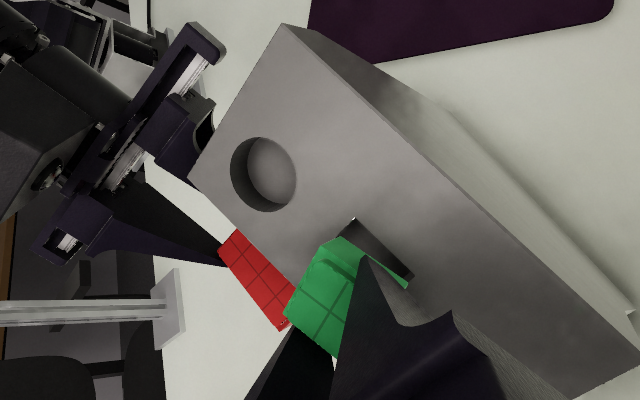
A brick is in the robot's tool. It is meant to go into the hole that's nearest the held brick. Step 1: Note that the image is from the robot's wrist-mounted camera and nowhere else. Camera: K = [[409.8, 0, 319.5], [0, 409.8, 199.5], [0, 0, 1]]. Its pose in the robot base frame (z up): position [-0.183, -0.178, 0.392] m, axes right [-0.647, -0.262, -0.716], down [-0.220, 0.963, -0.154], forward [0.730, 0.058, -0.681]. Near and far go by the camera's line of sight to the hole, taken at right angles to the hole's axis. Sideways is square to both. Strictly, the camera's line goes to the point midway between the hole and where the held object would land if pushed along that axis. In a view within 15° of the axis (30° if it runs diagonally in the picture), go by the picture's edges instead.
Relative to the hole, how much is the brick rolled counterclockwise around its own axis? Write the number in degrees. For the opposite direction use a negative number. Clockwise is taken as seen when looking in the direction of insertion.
14

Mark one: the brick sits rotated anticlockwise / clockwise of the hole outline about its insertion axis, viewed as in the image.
anticlockwise

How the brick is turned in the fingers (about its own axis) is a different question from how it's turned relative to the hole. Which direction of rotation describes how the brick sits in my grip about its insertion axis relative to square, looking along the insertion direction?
Counterclockwise

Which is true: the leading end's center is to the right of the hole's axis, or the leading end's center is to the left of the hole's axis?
right

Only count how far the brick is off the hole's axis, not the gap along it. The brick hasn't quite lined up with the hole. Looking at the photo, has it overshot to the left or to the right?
It has overshot to the right.

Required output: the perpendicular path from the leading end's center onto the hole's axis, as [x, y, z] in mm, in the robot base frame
[2.3, -1.1, 1.6]

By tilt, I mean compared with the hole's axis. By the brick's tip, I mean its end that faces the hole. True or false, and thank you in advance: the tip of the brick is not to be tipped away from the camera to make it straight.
True

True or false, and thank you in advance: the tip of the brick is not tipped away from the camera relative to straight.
False

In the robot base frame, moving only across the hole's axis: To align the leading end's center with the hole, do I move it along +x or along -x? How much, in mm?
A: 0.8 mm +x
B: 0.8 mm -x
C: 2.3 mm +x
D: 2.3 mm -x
C

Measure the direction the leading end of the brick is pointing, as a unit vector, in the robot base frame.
[0.42, -0.14, -0.90]

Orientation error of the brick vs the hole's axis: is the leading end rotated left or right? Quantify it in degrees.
6° right

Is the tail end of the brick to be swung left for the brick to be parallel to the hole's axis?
no

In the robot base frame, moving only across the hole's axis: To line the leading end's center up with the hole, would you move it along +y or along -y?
-y

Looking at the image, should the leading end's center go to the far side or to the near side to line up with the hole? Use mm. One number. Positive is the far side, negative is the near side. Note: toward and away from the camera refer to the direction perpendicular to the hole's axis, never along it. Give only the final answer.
-0.1
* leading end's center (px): (353, 290)
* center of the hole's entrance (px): (358, 270)
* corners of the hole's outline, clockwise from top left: (354, 216), (415, 275), (362, 321), (307, 266)
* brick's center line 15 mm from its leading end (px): (339, 303)
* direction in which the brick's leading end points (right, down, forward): [0.41, -0.09, 0.91]
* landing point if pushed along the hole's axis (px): (364, 275)
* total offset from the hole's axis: 3.0 mm
